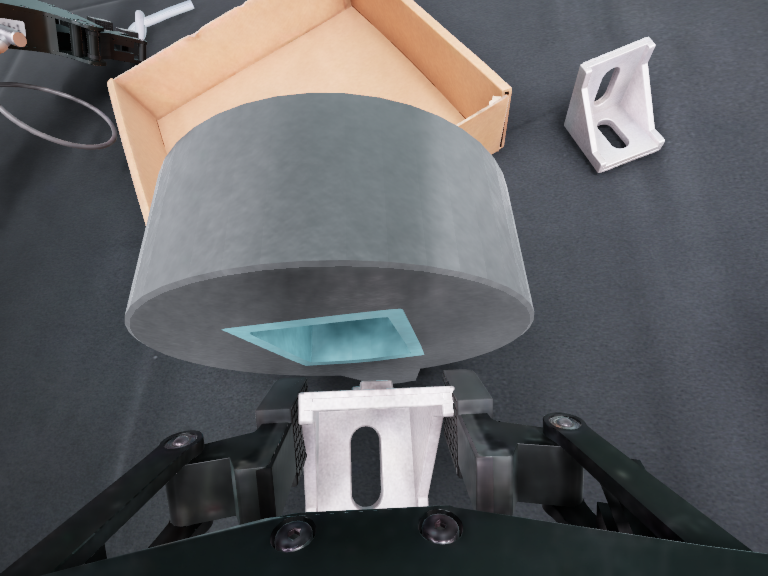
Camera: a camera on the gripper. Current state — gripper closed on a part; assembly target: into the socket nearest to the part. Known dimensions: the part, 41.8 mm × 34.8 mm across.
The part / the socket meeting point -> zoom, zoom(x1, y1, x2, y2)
zoom(170, 236, 510, 576)
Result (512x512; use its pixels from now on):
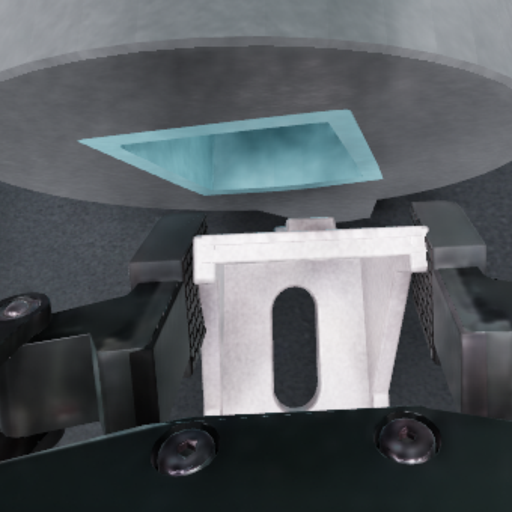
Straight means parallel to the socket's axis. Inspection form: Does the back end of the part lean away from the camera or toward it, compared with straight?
The back end leans 6° away from the camera.
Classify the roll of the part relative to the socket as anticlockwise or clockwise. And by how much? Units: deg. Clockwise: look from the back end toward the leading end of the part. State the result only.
20° clockwise
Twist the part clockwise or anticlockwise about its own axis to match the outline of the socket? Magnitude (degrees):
20° anticlockwise
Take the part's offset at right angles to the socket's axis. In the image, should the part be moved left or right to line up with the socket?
Left
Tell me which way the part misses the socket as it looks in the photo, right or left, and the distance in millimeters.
Right, 7.3 millimeters
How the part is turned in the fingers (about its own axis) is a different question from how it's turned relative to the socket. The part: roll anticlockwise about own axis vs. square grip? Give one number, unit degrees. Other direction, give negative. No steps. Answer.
-9
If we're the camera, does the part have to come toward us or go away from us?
away from us
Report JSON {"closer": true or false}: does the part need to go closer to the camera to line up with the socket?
{"closer": false}
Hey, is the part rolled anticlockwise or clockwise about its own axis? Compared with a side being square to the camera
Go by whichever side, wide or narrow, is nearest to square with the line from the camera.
clockwise
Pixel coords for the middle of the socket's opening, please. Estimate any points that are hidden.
(259, 164)
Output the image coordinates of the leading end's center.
(299, 222)
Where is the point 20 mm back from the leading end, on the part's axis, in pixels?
(303, 342)
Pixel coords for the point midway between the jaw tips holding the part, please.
(310, 265)
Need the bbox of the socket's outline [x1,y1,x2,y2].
[114, 121, 366, 192]
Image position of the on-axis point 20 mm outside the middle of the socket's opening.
(259, 273)
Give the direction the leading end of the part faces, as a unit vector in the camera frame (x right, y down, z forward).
[-0.05, -0.96, 0.29]
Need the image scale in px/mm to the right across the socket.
5.2
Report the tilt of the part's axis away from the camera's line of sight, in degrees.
88
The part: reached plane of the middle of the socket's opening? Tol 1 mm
no
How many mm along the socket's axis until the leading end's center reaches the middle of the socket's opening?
11.6 mm
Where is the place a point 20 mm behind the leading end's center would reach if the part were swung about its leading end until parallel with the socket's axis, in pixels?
(303, 343)
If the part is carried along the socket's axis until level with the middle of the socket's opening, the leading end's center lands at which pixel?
(297, 160)
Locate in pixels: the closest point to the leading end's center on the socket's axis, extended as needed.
(259, 225)
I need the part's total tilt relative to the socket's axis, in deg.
6
